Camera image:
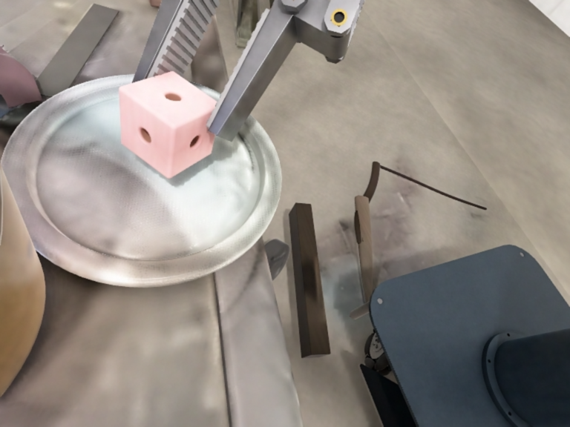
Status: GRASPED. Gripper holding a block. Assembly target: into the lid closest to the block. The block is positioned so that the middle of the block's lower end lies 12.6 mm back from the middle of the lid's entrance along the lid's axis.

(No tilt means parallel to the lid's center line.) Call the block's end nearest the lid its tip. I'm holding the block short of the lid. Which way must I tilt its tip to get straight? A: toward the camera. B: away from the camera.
B
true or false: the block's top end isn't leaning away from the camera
false
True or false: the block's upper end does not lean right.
false
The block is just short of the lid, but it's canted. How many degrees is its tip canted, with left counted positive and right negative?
+6°
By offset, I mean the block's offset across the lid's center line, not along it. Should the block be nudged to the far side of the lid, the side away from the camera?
Yes
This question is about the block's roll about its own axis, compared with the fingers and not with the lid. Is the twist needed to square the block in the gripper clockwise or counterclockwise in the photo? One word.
counterclockwise
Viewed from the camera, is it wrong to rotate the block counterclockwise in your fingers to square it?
No
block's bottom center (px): (168, 149)
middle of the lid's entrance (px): (158, 158)
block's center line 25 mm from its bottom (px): (172, 104)
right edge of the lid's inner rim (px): (263, 157)
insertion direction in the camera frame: [-0.27, 0.50, 0.82]
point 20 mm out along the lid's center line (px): (156, 130)
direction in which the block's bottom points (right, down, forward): [-0.33, 0.62, 0.71]
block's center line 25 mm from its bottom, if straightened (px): (166, 109)
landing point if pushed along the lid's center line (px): (169, 165)
